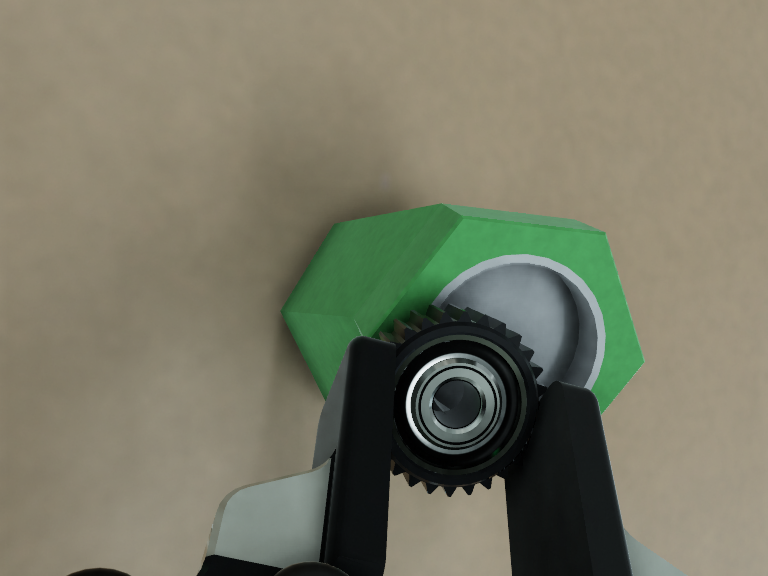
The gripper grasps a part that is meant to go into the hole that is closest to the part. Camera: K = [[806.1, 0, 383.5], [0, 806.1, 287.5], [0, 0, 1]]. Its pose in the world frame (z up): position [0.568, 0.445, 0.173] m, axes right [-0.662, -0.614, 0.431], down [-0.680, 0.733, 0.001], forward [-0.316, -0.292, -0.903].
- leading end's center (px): (441, 388)
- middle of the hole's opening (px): (512, 352)
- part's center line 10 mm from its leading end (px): (454, 402)
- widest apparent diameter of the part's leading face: 172 px
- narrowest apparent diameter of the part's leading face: 164 px
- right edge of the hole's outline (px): (597, 346)
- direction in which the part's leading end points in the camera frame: [-0.14, -0.09, 0.99]
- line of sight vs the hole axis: 28°
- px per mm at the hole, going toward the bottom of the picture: 5.6
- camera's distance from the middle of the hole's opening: 13.9 cm
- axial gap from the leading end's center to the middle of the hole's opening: 0.23 cm
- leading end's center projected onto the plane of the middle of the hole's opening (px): (437, 383)
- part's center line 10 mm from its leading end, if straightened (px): (458, 413)
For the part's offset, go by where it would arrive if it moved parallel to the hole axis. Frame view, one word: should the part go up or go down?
up
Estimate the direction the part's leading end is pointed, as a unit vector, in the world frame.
[-0.16, -0.27, -0.95]
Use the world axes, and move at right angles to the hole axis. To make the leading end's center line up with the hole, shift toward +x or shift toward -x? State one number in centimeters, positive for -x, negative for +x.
+0.52
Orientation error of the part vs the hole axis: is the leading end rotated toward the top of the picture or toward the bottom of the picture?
down
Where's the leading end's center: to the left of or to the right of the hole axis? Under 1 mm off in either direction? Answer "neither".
left
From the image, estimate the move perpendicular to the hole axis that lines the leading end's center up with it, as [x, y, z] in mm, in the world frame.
[-5.2, -12.0, 4.4]
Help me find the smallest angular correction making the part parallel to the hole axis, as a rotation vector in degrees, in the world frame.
[-5, -9, 3]
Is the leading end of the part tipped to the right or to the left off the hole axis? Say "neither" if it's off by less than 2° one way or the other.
right
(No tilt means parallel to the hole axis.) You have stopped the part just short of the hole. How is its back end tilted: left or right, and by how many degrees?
Left, 3°
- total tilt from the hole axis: 10°
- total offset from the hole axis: 1.38 cm
